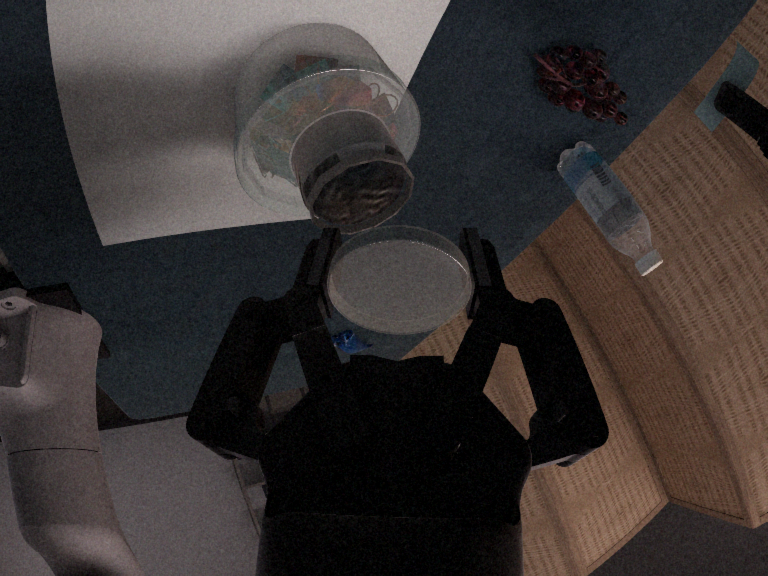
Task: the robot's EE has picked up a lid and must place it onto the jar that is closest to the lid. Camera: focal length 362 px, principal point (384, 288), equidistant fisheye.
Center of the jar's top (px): (363, 200)
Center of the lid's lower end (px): (399, 280)
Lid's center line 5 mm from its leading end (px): (399, 289)
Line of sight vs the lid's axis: 47°
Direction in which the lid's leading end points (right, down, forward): [0.05, -0.75, 0.66]
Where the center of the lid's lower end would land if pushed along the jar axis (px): (363, 203)
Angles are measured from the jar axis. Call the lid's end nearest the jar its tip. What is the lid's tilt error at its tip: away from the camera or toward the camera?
The tip is off by 22° away from the camera.
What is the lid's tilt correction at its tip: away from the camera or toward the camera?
The tip needs 22° toward the camera.
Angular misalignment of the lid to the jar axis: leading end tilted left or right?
Right
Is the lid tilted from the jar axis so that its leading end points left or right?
Right
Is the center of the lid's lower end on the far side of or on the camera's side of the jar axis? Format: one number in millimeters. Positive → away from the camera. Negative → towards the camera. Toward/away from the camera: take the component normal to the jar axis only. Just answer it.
2
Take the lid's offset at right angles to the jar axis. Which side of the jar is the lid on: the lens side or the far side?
the far side
